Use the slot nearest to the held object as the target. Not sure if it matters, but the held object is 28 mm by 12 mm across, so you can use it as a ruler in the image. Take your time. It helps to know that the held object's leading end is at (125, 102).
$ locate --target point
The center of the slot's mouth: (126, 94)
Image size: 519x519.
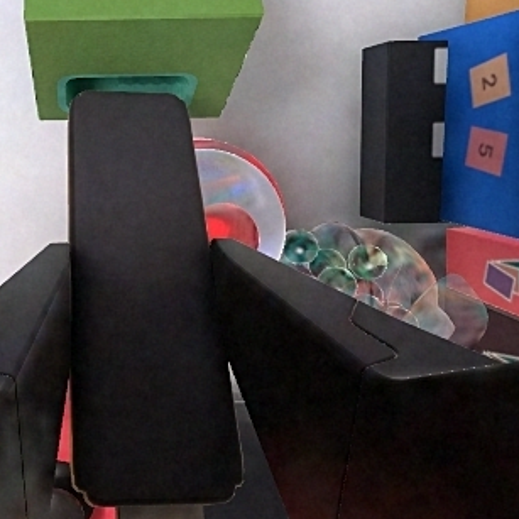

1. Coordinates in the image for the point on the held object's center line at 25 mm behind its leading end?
(133, 192)

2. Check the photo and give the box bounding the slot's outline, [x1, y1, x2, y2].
[64, 75, 191, 111]

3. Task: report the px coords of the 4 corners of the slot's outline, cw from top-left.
(64, 77), (191, 75), (181, 109), (66, 111)

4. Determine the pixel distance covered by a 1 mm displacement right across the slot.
3.8

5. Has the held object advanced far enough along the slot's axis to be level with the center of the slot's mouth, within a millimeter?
No

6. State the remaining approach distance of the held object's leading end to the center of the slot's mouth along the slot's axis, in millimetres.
8.5 mm

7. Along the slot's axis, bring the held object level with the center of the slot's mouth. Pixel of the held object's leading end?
(124, 73)

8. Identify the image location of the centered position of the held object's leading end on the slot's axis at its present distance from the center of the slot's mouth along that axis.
(127, 122)

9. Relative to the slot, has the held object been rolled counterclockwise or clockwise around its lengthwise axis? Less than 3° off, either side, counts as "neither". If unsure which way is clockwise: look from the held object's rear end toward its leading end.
Clockwise

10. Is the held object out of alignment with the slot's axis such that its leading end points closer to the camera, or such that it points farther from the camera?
Farther

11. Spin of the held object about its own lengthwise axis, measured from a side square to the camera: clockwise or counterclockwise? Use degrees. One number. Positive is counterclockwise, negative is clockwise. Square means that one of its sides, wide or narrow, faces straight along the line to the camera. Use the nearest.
-11

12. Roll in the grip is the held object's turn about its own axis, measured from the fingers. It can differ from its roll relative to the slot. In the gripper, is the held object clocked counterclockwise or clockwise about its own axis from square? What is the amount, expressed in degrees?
6° clockwise

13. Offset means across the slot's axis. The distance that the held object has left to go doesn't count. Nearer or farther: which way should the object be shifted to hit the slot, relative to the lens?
Farther

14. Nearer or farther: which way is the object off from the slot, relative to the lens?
Nearer

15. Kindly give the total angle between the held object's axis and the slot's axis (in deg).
7
